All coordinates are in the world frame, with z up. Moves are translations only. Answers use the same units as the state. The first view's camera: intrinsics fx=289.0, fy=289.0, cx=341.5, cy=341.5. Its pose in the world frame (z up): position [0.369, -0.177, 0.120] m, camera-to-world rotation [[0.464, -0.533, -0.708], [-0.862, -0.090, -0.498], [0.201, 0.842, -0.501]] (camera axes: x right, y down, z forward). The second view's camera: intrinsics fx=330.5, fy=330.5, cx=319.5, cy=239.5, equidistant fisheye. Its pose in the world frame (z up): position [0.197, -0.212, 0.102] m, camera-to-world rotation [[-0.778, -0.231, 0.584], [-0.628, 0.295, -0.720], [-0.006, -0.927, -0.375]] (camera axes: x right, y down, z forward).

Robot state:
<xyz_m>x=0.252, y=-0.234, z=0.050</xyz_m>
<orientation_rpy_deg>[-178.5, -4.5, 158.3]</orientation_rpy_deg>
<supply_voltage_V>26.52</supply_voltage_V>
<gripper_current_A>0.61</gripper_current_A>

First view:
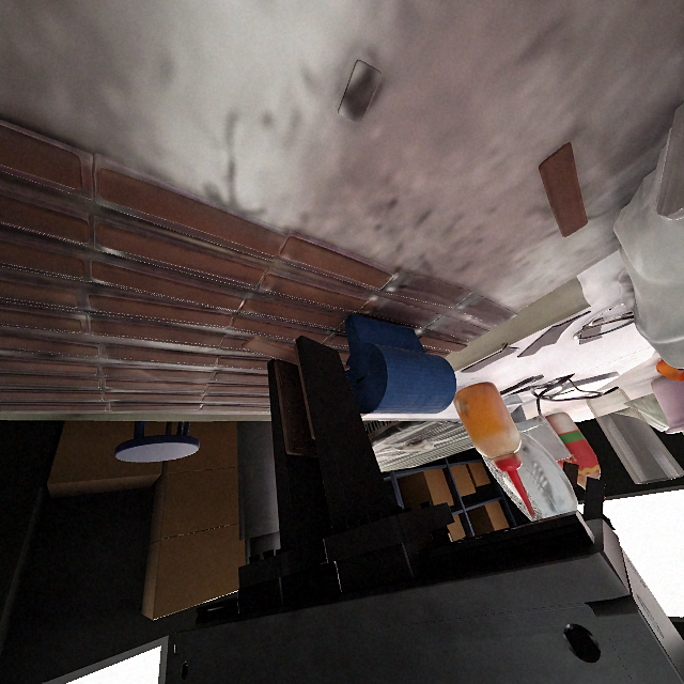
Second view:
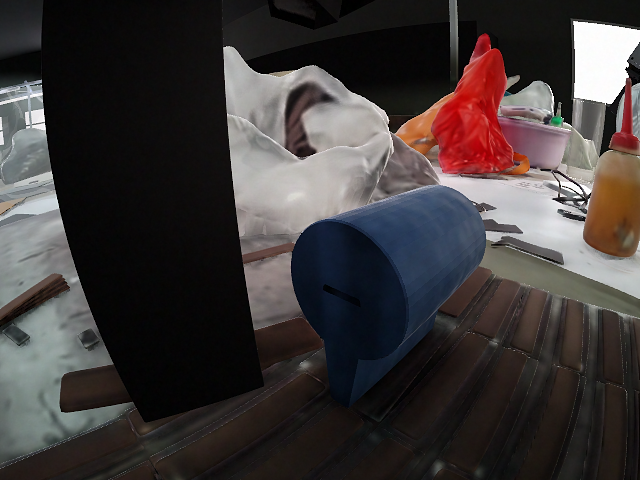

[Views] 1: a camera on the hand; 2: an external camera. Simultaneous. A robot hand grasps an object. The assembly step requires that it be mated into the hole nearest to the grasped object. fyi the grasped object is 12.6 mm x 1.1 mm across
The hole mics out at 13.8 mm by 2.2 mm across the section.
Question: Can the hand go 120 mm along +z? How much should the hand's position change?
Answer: x=0.000, y=0.000, z=0.120
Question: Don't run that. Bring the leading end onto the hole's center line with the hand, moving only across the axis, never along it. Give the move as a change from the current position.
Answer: x=0.002, y=0.000, z=0.004
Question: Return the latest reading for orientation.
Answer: [-178.5, -4.5, 158.3]
